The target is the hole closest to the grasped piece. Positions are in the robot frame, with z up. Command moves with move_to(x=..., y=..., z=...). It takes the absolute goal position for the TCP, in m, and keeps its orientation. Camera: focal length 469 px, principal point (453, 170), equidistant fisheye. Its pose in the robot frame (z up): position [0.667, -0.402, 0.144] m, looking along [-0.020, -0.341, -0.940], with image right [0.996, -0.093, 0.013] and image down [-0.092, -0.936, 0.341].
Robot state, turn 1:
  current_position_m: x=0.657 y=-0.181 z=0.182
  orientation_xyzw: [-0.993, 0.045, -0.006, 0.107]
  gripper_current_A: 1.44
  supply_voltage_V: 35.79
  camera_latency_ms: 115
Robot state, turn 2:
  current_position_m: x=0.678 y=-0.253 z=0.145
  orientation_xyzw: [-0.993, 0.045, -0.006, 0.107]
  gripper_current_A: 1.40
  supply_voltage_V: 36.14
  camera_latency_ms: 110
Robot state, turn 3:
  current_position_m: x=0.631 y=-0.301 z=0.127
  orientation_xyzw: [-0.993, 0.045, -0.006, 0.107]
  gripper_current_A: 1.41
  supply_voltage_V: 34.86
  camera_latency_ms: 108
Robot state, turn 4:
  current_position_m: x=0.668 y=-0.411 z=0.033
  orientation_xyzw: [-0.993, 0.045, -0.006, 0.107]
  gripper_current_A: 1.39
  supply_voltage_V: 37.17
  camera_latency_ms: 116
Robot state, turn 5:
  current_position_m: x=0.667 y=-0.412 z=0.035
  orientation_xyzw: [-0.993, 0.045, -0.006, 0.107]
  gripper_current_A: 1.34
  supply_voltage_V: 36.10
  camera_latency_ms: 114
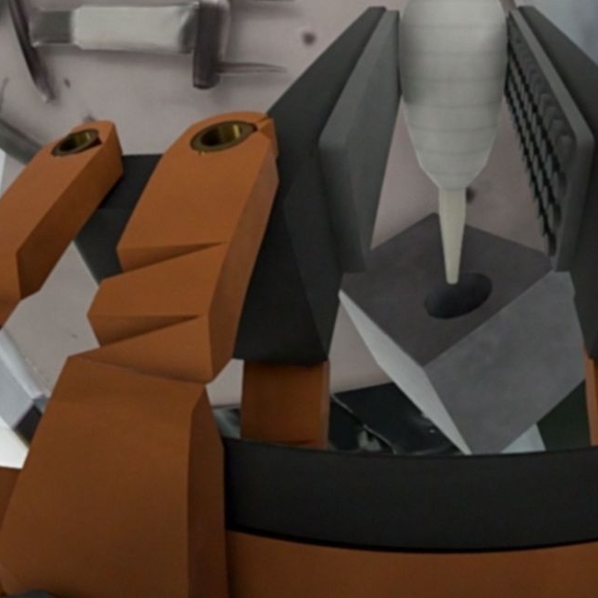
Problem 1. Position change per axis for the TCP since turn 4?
x=-0.001 y=-0.001 z=0.002

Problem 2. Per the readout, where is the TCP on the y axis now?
-0.412 m

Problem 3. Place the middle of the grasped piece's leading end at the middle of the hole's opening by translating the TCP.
move_to(x=0.668, y=-0.416, z=0.036)
